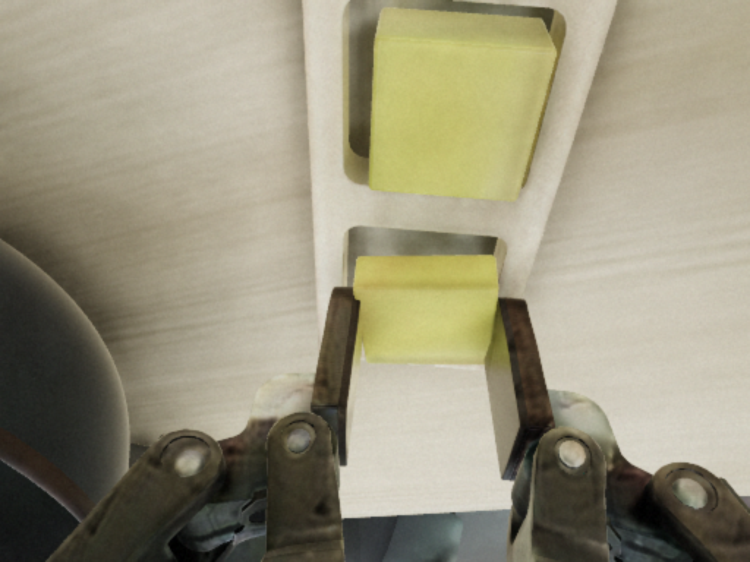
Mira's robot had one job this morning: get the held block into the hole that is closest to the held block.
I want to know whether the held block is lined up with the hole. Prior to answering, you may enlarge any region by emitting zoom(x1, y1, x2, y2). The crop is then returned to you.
zoom(260, 160, 550, 450)
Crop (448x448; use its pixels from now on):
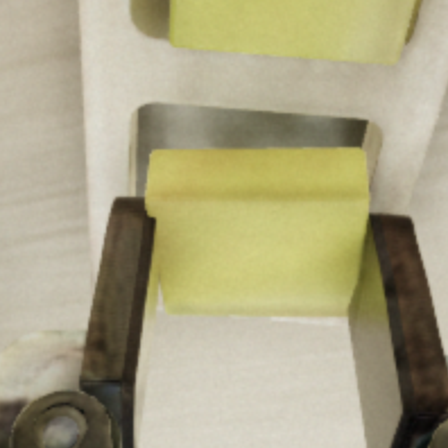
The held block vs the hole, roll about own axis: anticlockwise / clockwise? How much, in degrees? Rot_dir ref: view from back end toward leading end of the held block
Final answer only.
anticlockwise, 7°
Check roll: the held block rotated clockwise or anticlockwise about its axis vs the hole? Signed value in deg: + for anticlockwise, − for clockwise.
7
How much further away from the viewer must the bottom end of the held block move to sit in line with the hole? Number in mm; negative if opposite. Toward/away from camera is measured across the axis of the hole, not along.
0.5
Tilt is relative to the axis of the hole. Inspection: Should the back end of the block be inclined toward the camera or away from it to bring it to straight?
The back end should be inclined 7° toward the camera.
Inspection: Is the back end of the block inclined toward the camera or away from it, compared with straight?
The back end is inclined 7° away from the camera.
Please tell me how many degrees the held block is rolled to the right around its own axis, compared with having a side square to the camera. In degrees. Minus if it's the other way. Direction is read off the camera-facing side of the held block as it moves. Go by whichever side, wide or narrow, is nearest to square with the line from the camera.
-1
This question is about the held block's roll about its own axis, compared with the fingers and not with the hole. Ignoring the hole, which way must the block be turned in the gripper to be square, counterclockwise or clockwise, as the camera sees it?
It must be turned clockwise in the gripper.
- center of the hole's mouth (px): [245, 203]
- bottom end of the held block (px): [257, 211]
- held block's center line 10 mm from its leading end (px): [257, 260]
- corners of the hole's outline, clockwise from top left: [128, 100], [388, 121], [342, 288], [128, 270]
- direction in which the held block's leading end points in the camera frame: [0.07, -0.76, 0.64]
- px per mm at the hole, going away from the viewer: 4.3
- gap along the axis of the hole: 2.4 mm
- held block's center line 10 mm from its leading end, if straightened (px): [257, 255]
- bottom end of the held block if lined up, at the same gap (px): [245, 213]
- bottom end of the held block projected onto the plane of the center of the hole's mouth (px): [257, 201]
